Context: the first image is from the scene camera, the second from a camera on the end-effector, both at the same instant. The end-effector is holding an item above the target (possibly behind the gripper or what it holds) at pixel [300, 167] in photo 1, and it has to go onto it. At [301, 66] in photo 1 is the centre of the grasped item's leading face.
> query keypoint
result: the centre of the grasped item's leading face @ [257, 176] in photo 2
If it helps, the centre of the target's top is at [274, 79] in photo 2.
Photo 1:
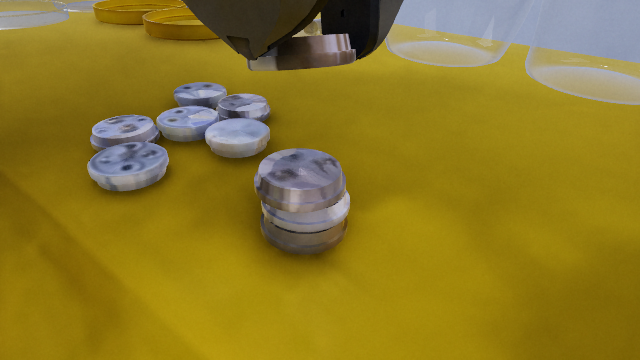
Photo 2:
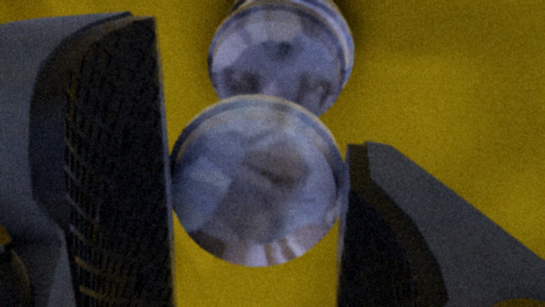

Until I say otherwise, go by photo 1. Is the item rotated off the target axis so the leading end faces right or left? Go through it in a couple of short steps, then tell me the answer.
Leading end at [301, 66]
10 mm back along its center line: [298, 21]
If it were straight, that would be at [302, 22]
The difference has a component of 3.9 px left
At about 4.35 px/mm, that's 3.9 / 4.35 = 0.9 mm
Its back end leans asin(0.9 / 10) = 5° that way, so its leading end points right
Answer: right
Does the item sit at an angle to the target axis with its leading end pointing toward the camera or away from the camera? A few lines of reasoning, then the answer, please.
Leading end at [301, 66]
10 mm back along its center line: [298, 21]
If it were straight, that would be at [302, 22]
The difference has a component of 1.8 px away from the camera
At about 0.82 px/mm, that's 1.8 / 0.82 = 2.2 mm
Its back end leans asin(2.2 / 10) = 13° that way, so its leading end points toward the camera
Answer: toward
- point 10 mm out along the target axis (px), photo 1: [300, 134]
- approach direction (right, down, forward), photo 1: [-0.03, 0.85, 0.53]
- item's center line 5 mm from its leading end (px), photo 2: [254, 191]
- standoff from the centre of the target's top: 28.1 mm
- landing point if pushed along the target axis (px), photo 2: [275, 79]
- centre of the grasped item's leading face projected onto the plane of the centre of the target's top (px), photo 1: [301, 167]
